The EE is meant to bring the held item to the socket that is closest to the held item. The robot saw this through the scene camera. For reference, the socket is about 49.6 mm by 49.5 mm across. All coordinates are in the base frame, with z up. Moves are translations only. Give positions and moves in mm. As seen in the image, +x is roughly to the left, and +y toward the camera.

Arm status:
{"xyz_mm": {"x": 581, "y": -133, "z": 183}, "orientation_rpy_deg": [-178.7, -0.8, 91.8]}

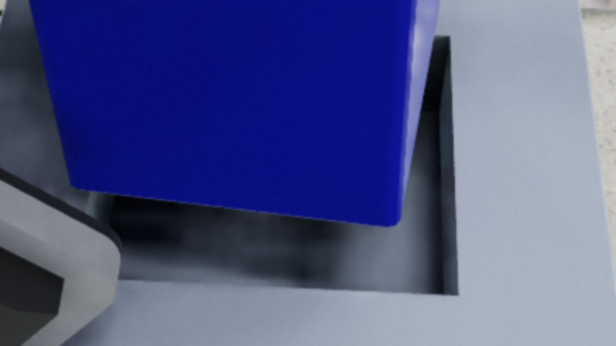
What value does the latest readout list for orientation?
[-178.7, -0.8, 91.8]
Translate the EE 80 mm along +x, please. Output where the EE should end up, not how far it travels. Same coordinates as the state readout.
{"x": 661, "y": -133, "z": 183}
